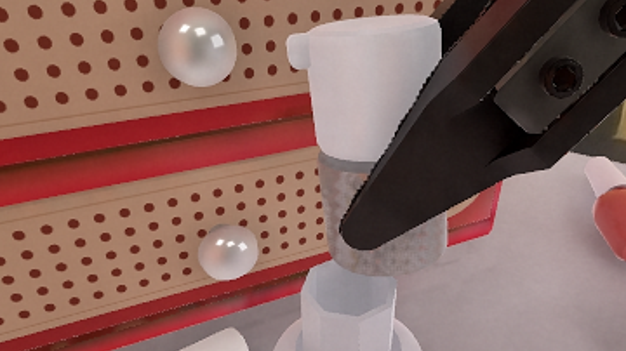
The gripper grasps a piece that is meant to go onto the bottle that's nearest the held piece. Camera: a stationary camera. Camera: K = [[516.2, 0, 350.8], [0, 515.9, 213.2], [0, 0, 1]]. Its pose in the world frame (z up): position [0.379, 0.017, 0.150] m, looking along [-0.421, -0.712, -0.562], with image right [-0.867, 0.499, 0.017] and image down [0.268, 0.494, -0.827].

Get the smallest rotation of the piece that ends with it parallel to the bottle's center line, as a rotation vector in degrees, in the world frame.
[-10, -2, 0]

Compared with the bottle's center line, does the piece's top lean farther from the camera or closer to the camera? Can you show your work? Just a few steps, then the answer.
If it were straight, the piece would be seen about 52° from end-on
It's seen about 60° from end-on
Its top leans 60 - 52 = 8° farther from the camera, so its bottom points closer to the camera
Answer: farther

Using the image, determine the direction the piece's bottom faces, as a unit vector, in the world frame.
[-0.03, 0.18, -0.98]

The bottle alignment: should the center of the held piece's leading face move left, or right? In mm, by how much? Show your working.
Bottom at (387, 246), bottle at (349, 286)
Gap along the axis ≈ 5.2 mm
Pushed straight on, it lands at (386, 265)
Its miss has a component of 35.6 px right
Scale that way ≈ 4.72 px/mm
Offset = 35.6 / 4.72 = 7.5 mm
Answer: left, 7.5 mm

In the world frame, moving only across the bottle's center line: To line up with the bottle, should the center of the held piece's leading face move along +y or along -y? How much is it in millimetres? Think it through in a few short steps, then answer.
Move right ≈ -7.5 mm, along [-0.84, 0.55, 0.00]
Move farther from the camera ≈ -7.3 mm, along [-0.55, -0.84, 0.00]
y: -7.5 × 0.55 + -7.3 × -0.84 = 2.0 mm
Answer: +y, 2.0 mm

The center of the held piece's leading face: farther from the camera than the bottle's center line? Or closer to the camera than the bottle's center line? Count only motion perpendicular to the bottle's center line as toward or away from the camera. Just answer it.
farther

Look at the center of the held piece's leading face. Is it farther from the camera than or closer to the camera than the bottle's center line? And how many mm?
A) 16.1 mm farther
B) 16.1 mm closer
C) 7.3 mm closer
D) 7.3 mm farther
D

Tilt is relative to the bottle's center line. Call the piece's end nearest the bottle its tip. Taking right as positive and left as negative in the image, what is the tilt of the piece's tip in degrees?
7°

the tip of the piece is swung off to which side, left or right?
right

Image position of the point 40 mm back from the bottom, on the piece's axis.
(373, 52)

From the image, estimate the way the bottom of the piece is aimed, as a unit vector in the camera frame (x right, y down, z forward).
[0.10, 0.89, 0.44]

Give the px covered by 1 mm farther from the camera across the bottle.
3.3

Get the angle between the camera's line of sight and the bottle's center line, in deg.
48°
